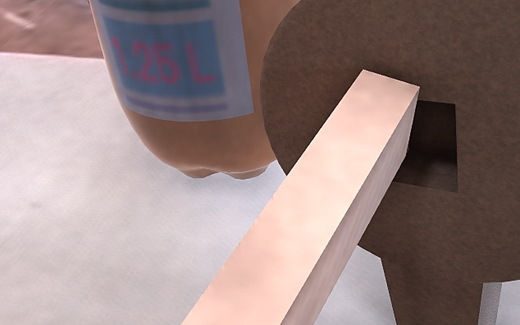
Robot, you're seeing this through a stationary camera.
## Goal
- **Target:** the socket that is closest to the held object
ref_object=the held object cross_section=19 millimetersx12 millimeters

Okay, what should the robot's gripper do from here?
Tilt the held object's rear end 2.8 deg nearer to the camera, pivoting on its leading end. Roll it 14.1 deg anticlockwise, as seen from its rear end. Move the held object 10 mm to the right and 4 mm further from the camera. Then slide it straight in.
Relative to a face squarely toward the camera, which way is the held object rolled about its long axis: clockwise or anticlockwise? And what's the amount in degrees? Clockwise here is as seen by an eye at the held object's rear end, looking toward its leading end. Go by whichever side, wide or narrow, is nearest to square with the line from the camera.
Anticlockwise, 16.9 deg
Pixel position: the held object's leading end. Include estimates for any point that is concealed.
(385, 114)
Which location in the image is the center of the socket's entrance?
(420, 145)
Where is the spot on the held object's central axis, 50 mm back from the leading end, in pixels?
(274, 292)
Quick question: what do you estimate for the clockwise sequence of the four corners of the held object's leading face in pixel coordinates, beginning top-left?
(363, 69), (419, 86), (405, 155), (354, 138)
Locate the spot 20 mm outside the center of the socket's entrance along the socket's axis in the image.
(386, 202)
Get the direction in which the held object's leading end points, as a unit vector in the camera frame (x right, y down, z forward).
[0.48, -0.60, 0.65]
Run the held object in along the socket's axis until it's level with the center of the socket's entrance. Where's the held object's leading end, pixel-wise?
(388, 109)
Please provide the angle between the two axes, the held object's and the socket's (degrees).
3.4 deg
